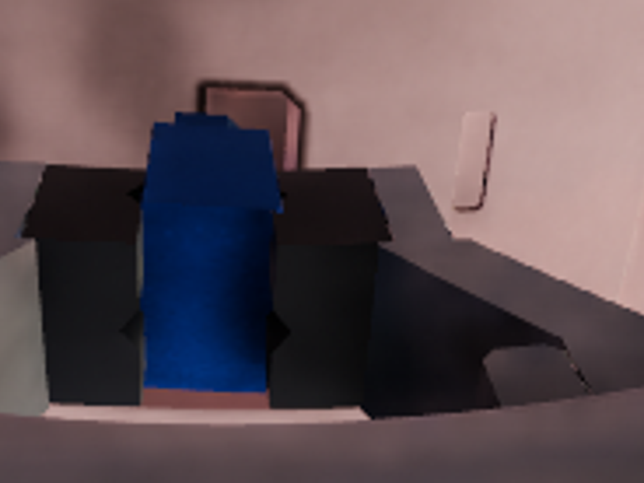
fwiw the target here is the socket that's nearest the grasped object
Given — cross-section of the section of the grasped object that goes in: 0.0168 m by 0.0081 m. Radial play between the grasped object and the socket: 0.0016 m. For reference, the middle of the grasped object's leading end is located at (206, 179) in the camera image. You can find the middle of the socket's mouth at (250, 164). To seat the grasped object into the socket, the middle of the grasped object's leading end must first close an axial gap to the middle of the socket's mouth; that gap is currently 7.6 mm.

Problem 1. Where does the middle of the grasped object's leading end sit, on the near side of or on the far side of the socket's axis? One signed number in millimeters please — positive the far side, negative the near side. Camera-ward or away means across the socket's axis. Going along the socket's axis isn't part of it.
-2.2
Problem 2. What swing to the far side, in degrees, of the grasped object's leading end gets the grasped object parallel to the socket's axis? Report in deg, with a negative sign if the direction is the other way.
0.4
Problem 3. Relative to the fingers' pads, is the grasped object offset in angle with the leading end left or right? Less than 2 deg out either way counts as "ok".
ok
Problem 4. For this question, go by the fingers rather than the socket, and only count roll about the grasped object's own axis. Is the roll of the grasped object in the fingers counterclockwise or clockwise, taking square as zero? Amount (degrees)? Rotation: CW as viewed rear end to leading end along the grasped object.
clockwise, 2.8 deg
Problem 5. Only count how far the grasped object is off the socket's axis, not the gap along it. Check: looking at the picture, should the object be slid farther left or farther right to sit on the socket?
Farther right
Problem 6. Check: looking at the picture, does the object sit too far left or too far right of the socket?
Too far left
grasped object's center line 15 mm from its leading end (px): (205, 247)
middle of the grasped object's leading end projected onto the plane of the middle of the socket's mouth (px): (206, 151)
